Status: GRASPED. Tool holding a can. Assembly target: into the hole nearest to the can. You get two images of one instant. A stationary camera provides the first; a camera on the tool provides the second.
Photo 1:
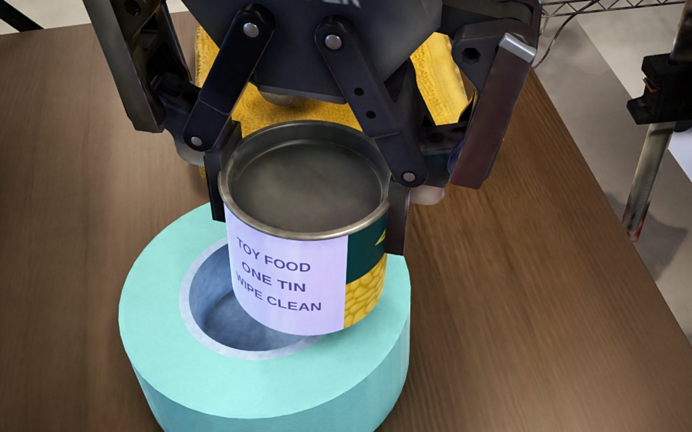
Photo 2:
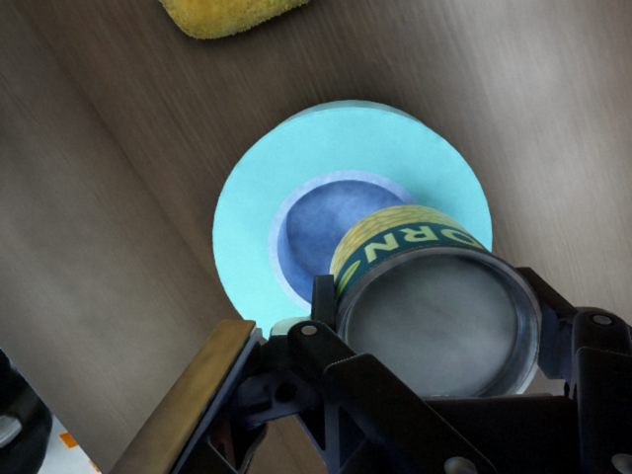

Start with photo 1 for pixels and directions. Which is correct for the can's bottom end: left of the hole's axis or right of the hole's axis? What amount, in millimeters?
Right, 19.5 mm

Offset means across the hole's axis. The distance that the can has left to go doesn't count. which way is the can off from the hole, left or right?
right

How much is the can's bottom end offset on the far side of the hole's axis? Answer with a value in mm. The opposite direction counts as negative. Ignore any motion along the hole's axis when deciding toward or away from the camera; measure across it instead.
-13.5

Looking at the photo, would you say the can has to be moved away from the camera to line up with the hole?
Yes

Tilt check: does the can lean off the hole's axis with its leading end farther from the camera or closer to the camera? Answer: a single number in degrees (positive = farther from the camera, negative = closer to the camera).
-1

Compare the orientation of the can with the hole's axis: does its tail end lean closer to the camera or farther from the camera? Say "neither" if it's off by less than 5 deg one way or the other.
neither

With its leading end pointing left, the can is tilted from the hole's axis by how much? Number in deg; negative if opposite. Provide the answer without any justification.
5

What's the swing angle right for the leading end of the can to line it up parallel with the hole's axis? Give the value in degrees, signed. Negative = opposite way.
5
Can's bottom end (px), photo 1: (308, 275)
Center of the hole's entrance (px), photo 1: (264, 287)
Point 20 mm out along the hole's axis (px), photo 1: (259, 258)
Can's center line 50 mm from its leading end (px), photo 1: (308, 186)
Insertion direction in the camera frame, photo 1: [0.05, 0.70, 0.72]
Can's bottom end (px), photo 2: (404, 277)
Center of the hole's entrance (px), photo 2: (349, 251)
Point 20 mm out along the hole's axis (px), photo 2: (348, 268)
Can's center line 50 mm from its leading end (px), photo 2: (432, 337)
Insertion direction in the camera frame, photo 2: [0.07, -0.35, 0.94]
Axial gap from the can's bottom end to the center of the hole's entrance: 19.7 mm
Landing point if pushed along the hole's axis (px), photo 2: (399, 259)
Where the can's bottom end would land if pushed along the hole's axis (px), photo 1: (312, 304)
